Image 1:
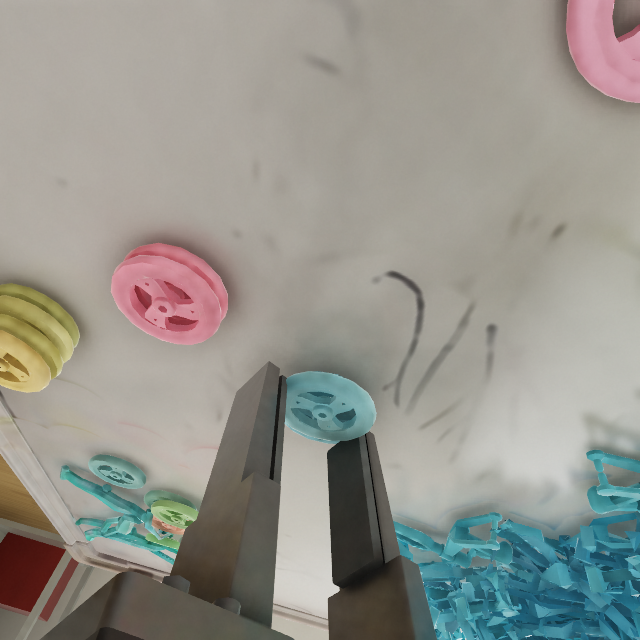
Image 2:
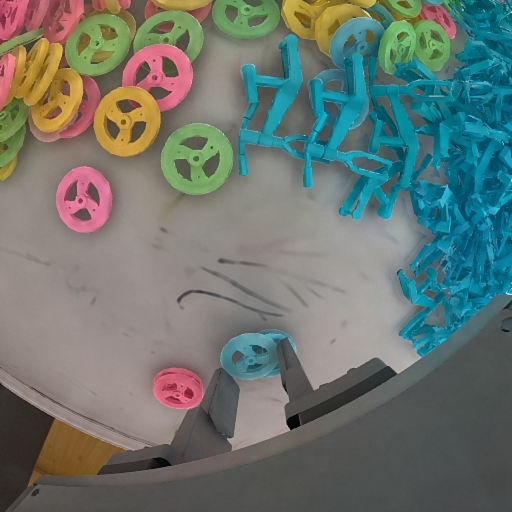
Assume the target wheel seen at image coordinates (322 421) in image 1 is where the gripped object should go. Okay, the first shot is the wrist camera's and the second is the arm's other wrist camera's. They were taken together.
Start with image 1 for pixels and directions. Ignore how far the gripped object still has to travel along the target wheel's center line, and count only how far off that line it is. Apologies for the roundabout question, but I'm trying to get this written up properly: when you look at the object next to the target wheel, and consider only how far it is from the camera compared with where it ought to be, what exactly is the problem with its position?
It's too close to the camera
